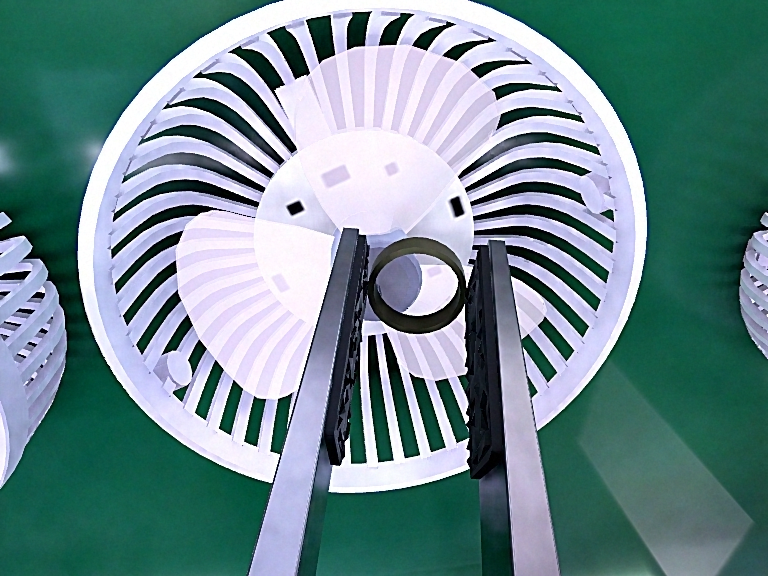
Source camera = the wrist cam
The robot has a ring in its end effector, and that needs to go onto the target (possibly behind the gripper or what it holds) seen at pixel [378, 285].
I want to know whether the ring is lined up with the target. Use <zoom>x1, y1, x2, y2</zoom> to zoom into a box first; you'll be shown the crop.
<zoom>250, 120, 550, 420</zoom>
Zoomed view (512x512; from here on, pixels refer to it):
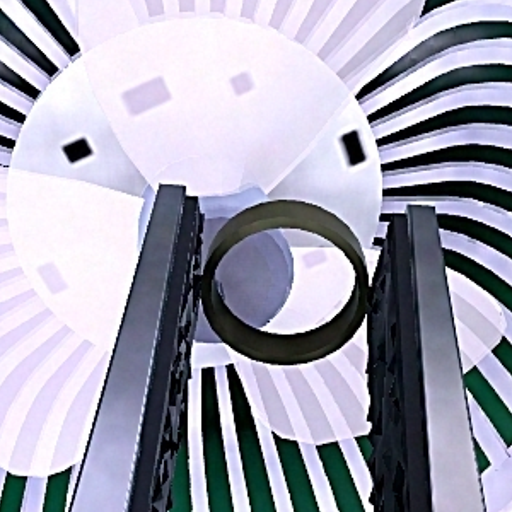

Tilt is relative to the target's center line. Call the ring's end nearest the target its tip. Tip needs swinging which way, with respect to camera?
Toward the camera.

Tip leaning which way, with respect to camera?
Away from the camera.

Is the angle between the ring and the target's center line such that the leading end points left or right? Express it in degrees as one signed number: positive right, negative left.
11

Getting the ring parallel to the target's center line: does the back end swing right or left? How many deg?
right, 11°

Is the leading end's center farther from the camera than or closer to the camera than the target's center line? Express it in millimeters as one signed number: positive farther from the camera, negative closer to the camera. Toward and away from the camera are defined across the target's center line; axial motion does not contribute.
-3.3

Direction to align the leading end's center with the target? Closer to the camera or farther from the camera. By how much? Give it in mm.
farther, 3.3 mm
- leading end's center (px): [284, 274]
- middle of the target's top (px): [218, 282]
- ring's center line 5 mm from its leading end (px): [284, 288]
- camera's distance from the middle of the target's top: 14.0 cm
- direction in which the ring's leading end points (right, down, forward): [0.08, -0.48, 0.87]
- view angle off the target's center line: 29°
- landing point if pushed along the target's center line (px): [274, 249]
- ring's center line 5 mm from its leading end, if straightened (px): [290, 288]
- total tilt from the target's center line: 11°
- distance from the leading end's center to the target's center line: 12.5 mm
